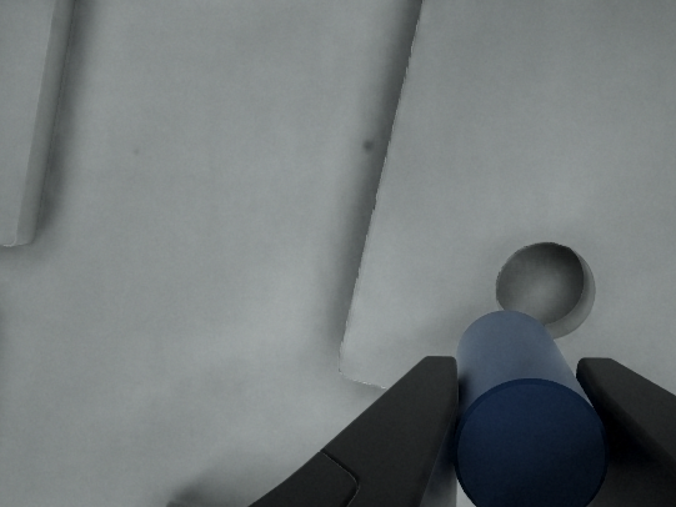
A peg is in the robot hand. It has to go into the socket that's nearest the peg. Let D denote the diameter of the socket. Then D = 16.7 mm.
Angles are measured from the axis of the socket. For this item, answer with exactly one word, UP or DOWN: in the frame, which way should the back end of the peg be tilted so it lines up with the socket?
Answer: DOWN
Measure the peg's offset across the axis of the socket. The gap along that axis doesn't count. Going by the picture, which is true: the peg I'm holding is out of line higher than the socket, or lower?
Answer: lower
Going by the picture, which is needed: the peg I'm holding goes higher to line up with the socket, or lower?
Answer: higher
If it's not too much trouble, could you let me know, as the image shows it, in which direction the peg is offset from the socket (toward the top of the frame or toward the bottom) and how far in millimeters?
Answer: Toward the bottom of the frame, 9.2 mm
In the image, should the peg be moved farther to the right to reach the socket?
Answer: Yes
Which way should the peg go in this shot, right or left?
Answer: It should go right.
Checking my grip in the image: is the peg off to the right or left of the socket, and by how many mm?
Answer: Left, 7.0 mm
